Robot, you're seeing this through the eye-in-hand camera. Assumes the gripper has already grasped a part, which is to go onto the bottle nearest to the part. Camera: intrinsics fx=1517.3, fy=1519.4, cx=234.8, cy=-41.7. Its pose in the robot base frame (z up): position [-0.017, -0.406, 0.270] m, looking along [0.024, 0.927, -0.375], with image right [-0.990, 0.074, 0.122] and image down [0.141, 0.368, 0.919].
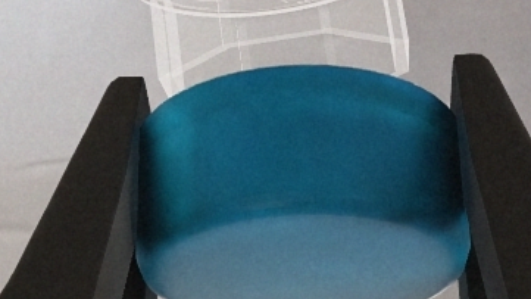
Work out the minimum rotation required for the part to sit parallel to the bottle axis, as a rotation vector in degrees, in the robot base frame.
[-11, -5, 0]
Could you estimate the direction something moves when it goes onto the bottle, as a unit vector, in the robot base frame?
[0.00, 0.00, -1.00]
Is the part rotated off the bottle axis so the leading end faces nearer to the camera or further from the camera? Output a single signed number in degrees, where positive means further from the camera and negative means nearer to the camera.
11.2
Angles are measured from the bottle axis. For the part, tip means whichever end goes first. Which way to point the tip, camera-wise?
Toward the camera.
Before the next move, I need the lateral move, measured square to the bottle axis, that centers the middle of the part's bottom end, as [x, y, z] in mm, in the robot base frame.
[0.2, -0.1, 0.0]
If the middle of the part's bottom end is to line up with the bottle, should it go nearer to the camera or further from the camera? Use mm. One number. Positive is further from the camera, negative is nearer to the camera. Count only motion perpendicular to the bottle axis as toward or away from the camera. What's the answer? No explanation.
0
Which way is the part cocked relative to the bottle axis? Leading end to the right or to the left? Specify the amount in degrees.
Right, 5.2 degrees
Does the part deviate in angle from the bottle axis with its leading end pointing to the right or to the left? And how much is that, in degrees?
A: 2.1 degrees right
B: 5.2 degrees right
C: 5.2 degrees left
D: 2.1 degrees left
B
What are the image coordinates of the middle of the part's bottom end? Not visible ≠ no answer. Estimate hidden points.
(297, 140)
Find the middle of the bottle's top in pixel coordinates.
(286, 75)
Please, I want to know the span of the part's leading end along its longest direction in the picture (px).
324 px
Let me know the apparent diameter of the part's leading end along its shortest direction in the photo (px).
143 px
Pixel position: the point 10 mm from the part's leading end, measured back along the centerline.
(301, 233)
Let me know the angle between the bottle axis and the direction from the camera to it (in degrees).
72.6 degrees
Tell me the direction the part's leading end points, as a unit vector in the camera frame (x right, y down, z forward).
[-0.02, -0.84, 0.54]
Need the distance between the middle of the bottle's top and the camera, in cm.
15.7 cm
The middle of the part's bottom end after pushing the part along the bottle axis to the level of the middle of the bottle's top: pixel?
(288, 75)
